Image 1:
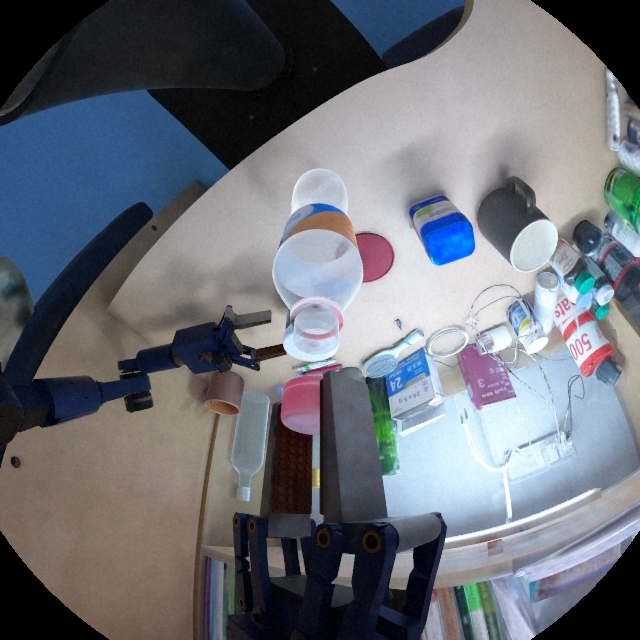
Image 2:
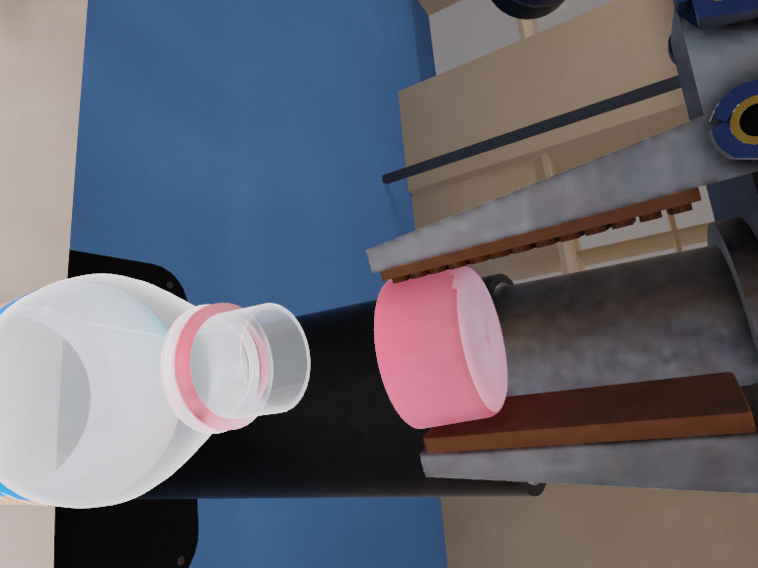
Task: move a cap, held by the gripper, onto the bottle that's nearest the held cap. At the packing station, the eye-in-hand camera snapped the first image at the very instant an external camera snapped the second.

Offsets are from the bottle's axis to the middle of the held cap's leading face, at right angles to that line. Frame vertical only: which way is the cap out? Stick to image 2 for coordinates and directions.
Toward the bottom
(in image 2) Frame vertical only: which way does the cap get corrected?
Toward the top
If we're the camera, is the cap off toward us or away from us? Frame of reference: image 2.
away from us
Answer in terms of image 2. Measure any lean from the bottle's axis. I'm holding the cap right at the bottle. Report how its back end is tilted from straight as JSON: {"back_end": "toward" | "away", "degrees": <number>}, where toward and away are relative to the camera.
{"back_end": "away", "degrees": 2}
